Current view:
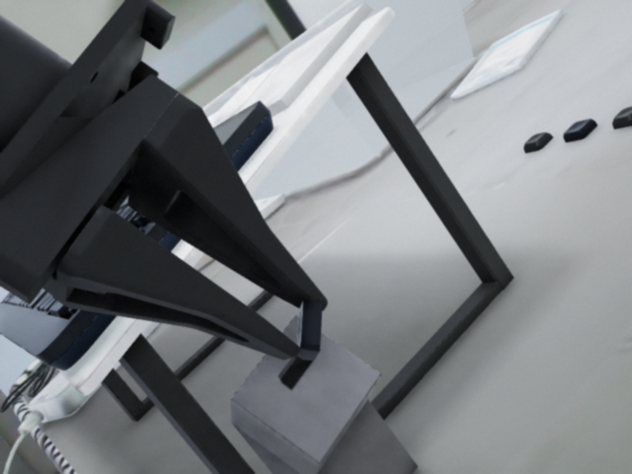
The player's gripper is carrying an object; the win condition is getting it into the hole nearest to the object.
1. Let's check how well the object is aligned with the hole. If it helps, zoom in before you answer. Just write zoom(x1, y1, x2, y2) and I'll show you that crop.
zoom(230, 300, 350, 420)
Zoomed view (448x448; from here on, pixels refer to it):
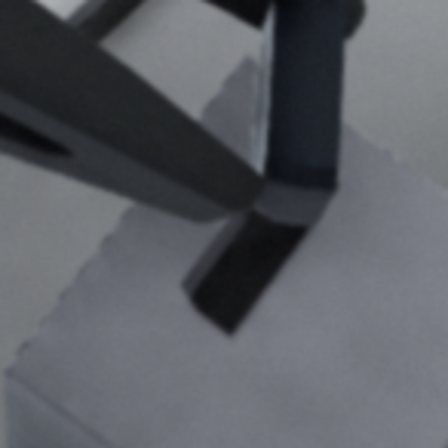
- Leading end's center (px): (285, 130)
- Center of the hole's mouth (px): (257, 239)
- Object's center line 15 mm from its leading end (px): (302, 89)
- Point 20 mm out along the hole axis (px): (271, 172)
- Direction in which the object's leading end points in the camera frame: [-0.11, 0.34, 0.93]
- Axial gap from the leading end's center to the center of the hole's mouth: 26.9 mm
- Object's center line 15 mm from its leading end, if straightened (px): (298, 71)
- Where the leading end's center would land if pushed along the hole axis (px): (265, 222)
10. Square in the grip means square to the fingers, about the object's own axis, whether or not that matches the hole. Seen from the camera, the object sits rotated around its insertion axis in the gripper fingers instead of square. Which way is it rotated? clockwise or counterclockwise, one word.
counterclockwise
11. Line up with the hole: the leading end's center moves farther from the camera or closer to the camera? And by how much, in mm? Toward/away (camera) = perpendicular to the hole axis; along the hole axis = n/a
Closer, 1.8 mm
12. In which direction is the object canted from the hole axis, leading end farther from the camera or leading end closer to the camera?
Farther
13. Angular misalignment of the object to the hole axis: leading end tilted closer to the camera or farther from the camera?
Farther
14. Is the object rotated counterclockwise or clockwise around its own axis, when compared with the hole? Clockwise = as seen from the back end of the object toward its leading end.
Counterclockwise
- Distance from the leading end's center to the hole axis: 1.8 mm
